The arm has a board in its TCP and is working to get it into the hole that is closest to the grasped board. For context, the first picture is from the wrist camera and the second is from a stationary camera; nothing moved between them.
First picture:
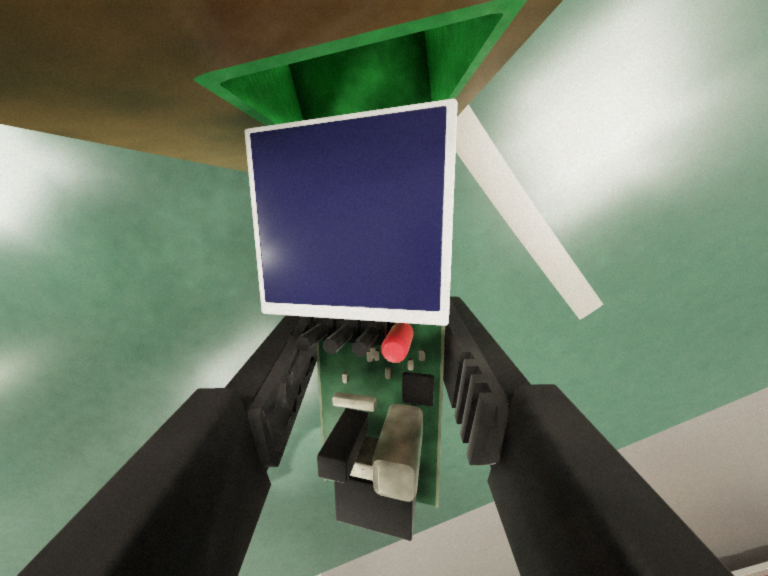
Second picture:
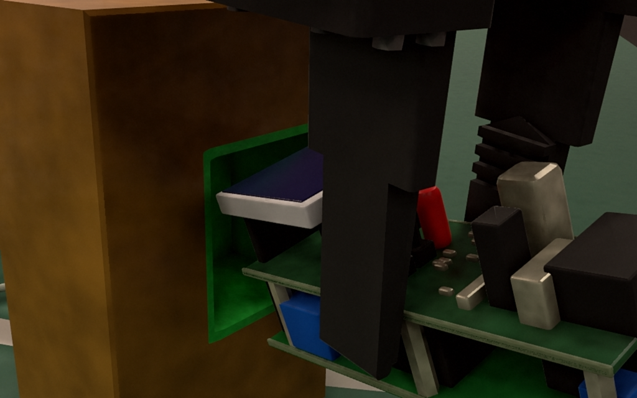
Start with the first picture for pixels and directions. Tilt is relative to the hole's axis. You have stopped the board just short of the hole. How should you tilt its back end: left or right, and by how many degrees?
Right, 10°

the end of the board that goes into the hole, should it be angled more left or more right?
left

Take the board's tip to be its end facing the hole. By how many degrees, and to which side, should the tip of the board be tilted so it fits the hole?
10° to the left

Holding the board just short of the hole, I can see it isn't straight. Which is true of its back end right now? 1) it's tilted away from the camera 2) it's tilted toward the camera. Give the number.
2

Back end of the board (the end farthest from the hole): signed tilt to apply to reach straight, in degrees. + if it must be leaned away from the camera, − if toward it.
11°

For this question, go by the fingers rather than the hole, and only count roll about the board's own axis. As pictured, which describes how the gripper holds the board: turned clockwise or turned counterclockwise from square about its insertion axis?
It's held turned counterclockwise from square.

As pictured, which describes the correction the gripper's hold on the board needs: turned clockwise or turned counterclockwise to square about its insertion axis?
It needs to be turned clockwise.

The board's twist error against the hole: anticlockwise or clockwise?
The twist error is anticlockwise.

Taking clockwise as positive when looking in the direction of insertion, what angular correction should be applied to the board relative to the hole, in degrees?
13°
